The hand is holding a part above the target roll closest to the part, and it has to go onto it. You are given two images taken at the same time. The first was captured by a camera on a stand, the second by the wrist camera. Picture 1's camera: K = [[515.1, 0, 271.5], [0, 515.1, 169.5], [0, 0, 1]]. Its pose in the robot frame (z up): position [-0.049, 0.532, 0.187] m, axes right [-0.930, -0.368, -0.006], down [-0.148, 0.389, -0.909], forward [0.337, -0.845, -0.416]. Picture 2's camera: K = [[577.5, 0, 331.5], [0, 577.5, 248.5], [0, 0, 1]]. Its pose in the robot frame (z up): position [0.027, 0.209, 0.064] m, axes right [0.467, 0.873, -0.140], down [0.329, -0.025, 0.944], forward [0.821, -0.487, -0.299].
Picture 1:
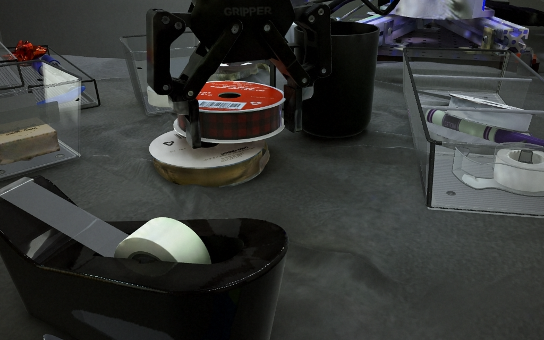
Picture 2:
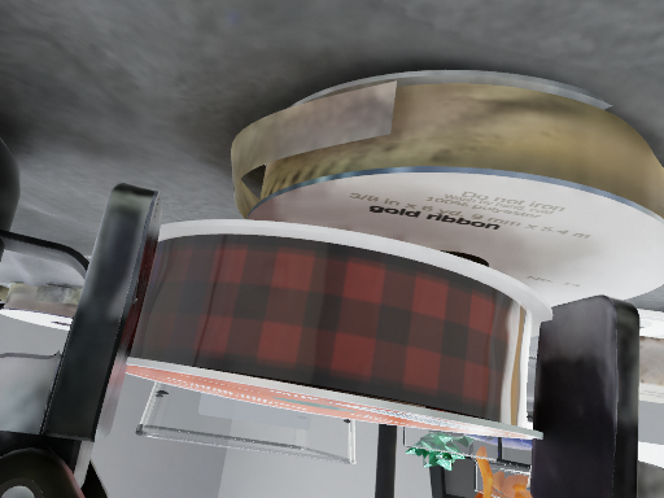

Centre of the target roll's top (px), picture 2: (387, 256)
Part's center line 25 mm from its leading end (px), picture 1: (229, 96)
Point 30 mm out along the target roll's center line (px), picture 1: (220, 106)
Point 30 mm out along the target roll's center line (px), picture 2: (373, 381)
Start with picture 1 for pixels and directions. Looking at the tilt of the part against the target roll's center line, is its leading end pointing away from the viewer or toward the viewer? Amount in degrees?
Toward, 1 degree
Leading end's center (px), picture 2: (333, 297)
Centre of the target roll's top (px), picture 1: (222, 139)
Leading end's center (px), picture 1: (230, 123)
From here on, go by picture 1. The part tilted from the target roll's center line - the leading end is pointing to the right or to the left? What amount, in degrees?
Left, 1 degree
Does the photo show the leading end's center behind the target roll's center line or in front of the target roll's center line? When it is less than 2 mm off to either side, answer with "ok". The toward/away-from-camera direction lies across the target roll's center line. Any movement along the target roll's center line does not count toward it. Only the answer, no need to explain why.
Behind
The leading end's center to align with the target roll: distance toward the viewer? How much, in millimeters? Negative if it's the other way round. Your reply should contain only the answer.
+10
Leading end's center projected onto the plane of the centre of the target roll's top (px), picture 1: (230, 134)
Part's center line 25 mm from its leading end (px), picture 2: (316, 401)
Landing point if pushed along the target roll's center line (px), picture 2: (340, 254)
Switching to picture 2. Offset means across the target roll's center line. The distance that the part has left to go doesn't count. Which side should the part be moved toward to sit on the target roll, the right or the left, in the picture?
right
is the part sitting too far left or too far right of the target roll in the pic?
too far left
